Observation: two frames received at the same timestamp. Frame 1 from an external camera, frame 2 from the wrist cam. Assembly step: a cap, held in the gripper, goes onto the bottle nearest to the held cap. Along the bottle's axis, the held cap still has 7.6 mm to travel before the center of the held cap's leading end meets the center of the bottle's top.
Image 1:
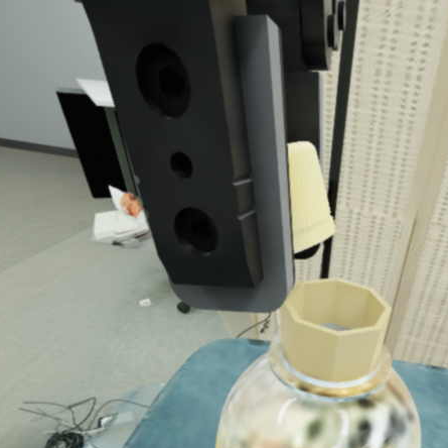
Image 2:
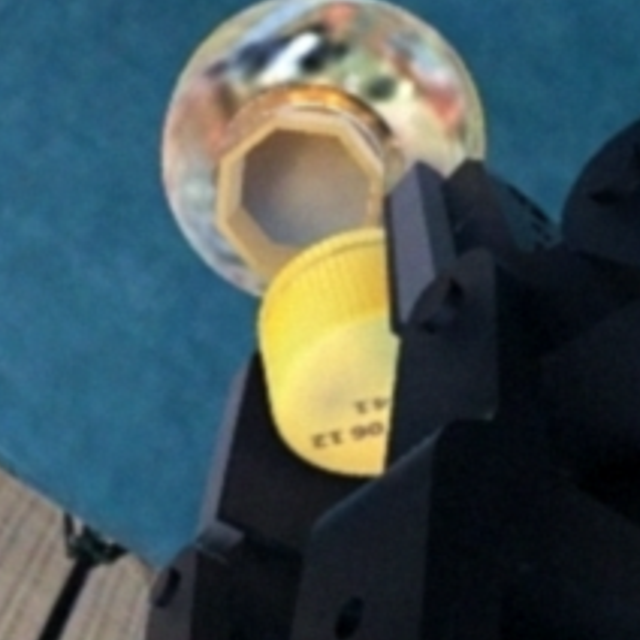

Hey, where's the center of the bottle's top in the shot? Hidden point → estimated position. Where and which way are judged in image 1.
(337, 303)
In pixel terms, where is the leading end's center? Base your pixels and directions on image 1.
(270, 248)
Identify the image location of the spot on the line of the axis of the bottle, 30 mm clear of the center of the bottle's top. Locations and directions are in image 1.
(359, 143)
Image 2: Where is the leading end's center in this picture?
(367, 319)
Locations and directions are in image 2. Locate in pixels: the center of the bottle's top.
(298, 202)
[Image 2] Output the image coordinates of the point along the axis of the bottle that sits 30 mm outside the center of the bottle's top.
(268, 263)
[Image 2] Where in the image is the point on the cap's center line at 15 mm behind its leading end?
(390, 394)
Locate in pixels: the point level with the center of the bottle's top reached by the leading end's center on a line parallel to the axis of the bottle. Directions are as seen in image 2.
(368, 300)
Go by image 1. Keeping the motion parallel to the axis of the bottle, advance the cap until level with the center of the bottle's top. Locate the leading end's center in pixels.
(270, 280)
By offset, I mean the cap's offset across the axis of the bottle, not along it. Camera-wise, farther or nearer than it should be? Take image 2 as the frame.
Farther
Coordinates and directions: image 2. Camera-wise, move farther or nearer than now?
Nearer
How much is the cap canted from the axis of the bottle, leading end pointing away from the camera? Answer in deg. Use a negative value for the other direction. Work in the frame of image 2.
-16
